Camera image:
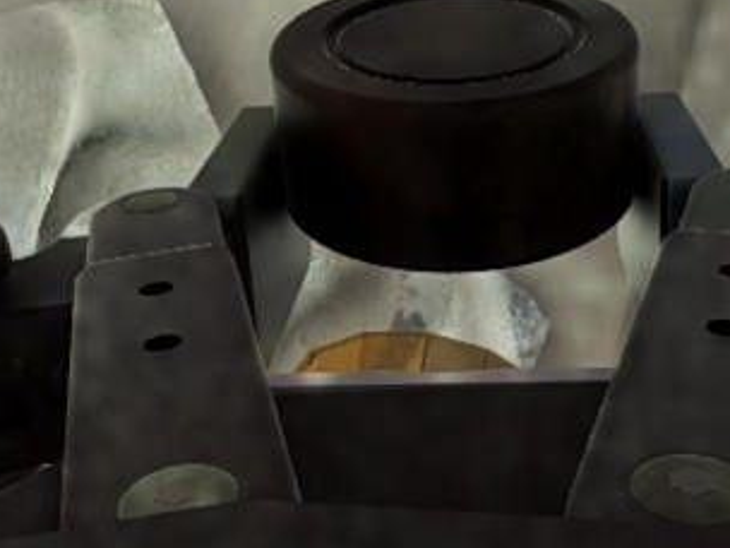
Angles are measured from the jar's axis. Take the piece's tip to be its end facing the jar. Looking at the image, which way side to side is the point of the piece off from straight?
Right
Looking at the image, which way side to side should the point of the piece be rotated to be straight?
Left
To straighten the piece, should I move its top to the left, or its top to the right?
Top to the right
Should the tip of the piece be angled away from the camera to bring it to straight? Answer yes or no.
no
